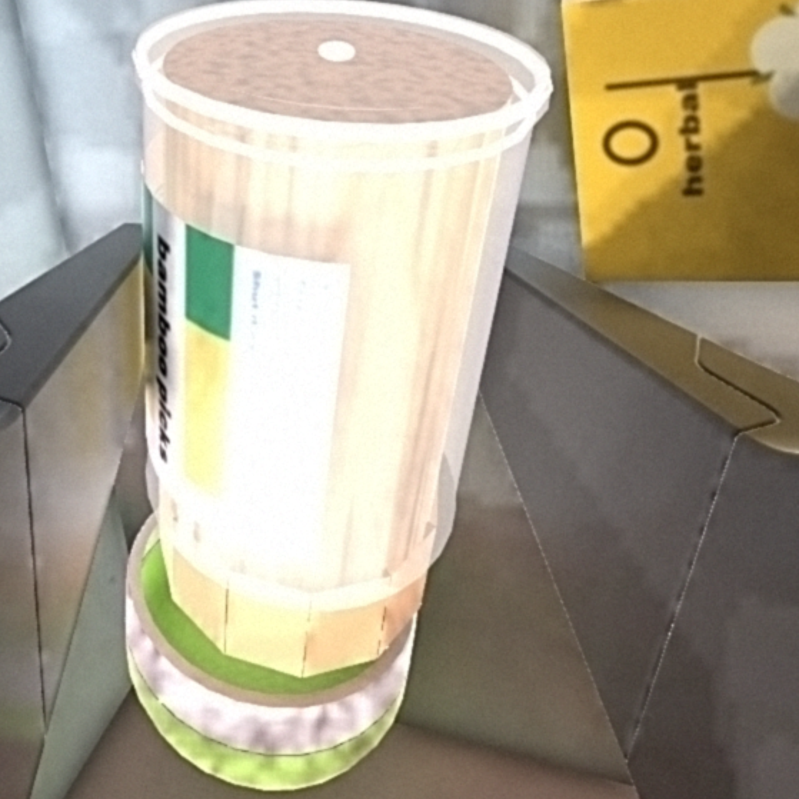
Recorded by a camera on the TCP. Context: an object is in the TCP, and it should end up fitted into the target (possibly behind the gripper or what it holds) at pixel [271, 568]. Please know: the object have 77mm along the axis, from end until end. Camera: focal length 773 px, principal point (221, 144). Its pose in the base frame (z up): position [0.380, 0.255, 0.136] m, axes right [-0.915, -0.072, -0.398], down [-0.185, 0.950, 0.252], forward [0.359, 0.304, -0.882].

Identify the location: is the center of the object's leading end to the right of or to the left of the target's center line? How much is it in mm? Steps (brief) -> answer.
Leading end at (291, 540), target at (271, 568)
Gap along the axis ≈ 9.0 mm
Pushed straight in, it lands at (287, 587)
Its miss has a component of 17.6 px right
Scale that way ≈ 6.51 px/mm
Offset = 17.6 / 6.51 = 2.7 mm
So: 2.7 mm right
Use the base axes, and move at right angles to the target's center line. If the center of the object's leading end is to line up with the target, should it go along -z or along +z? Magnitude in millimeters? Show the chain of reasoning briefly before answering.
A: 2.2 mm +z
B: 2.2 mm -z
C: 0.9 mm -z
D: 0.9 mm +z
Move right ≈ -2.7 mm, along [-0.96, -0.03, -0.26]
Move to the far side ≈ 3.0 mm, along [0.26, 0.01, -0.97]
z: -2.7 × -0.26 + 3.0 × -0.97 = -2.2 mm
So: B
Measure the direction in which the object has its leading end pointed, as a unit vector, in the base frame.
[0.00, 0.99, -0.13]
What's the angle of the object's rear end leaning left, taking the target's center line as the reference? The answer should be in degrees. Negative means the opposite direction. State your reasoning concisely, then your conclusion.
Leading end at (291, 540)
50 mm back along its center line: (317, 256)
If it were straight, that would be at (320, 232)
The difference has a component of 1.2 px left
At about 7.96 px/mm, that's 1.2 / 7.96 = 0.2 mm
Its rear end leans asin(0.2 / 50) = 0° that way
So: 0
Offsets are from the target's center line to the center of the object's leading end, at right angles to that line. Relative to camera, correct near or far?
Far
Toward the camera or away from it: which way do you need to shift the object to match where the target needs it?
Away
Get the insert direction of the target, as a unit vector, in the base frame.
[-0.03, 1.00, 0.00]
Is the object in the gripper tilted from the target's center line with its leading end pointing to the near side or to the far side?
Far side
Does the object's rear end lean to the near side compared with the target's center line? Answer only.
Yes
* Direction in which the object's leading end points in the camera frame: [-0.03, 0.91, 0.41]
